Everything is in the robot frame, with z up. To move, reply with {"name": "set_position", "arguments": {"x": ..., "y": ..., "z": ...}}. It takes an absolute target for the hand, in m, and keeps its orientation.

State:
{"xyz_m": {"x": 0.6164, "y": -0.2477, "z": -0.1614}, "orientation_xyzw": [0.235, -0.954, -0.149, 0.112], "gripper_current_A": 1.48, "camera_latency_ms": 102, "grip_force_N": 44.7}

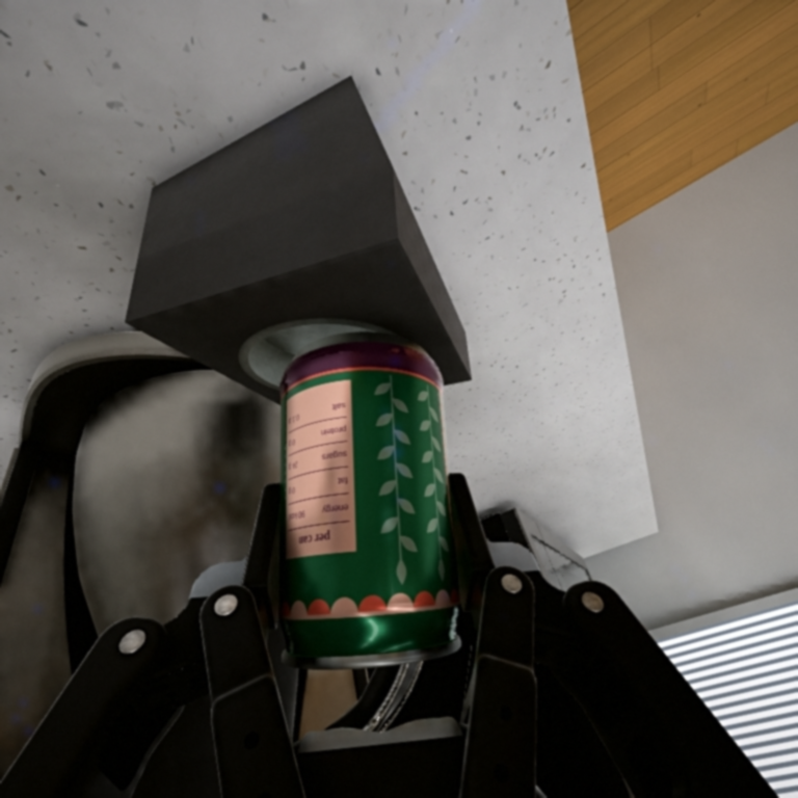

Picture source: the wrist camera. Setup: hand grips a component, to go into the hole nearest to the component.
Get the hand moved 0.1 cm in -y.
{"name": "set_position", "arguments": {"x": 0.6164, "y": -0.2487, "z": -0.1614}}
